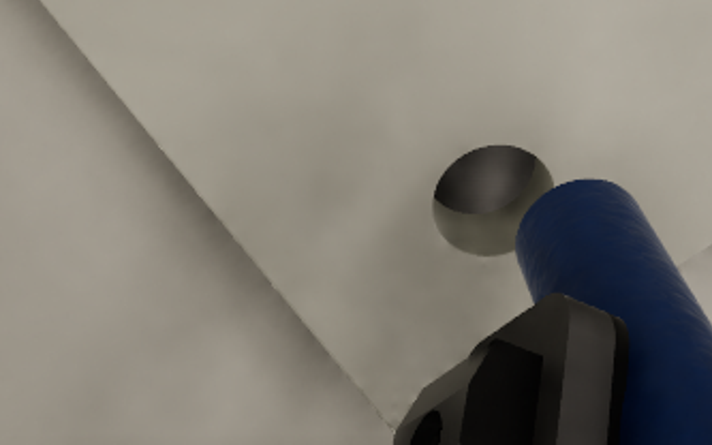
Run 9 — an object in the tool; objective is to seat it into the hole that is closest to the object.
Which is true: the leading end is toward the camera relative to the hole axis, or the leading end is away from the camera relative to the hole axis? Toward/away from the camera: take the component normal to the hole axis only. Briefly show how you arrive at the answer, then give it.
Leading end at (579, 236), hole at (494, 202)
Gap along the axis ≈ 24.0 mm
Pushed straight in, it lands at (537, 150)
Its miss has a component of 29.9 px toward the camera
Scale that way ≈ 6.41 px/mm
Offset = 29.9 / 6.41 = 4.7 mm
Answer: Toward
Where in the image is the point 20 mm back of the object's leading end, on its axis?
(627, 331)
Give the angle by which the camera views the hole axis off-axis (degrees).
30°
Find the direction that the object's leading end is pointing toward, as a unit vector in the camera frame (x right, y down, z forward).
[-0.26, -0.34, 0.91]
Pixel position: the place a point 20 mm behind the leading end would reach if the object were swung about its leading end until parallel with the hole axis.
(625, 330)
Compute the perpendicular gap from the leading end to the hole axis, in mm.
9.4 mm
